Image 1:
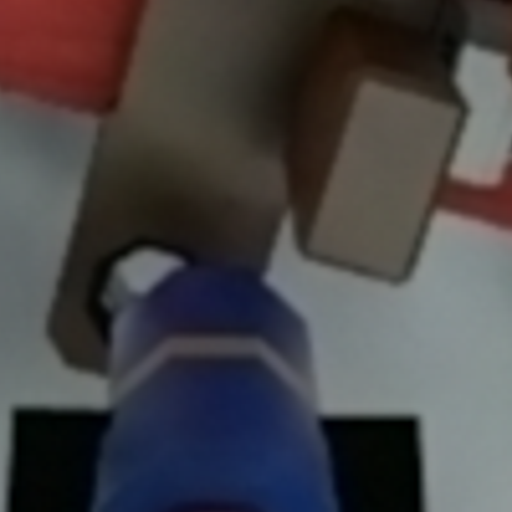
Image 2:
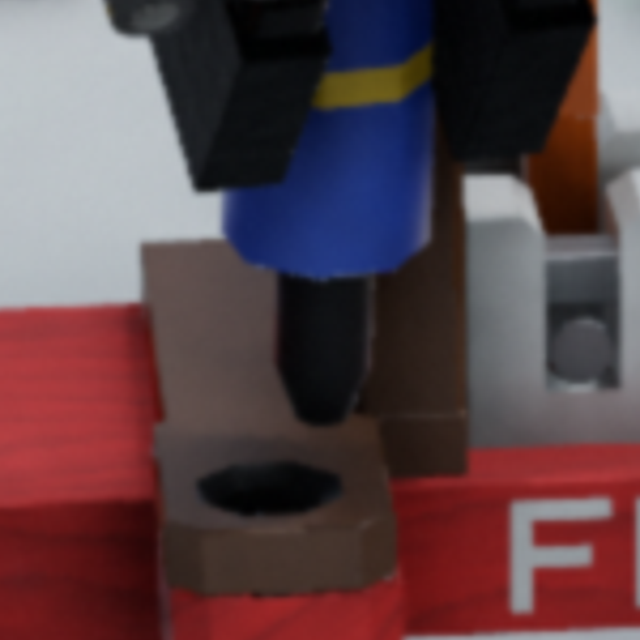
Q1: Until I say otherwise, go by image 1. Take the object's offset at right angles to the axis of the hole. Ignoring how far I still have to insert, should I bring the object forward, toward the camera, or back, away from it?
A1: I should bring it back.

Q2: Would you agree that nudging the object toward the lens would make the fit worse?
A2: Yes

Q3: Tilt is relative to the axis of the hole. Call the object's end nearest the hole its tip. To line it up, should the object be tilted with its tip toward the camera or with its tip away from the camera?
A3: Tilt it 3° with its tip away from the camera.

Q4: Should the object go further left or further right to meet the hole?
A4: left

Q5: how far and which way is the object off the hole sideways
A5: 5.5 mm right

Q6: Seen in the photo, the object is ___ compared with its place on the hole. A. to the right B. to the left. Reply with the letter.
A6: A
